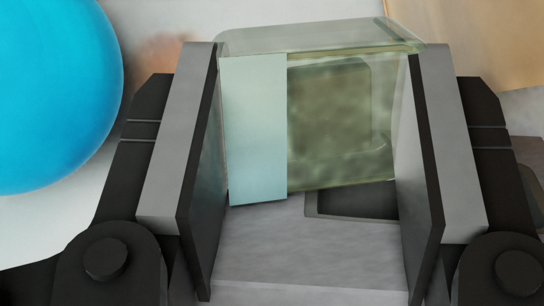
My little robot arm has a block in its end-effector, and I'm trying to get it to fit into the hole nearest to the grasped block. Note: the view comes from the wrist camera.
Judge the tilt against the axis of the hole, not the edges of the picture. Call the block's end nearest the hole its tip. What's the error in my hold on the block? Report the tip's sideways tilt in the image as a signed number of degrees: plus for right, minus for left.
2°

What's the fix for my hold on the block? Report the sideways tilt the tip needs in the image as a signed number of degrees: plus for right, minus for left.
-2°

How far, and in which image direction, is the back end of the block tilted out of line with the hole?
2° to the left

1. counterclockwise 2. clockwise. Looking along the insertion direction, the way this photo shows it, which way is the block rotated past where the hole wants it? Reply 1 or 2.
1

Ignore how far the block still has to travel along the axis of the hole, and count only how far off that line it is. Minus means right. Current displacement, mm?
20.2 mm

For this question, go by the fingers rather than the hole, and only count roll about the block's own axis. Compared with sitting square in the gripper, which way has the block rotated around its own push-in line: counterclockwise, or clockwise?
It has rotated counterclockwise, by 16 degrees.

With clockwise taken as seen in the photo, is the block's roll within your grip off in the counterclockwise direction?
Yes
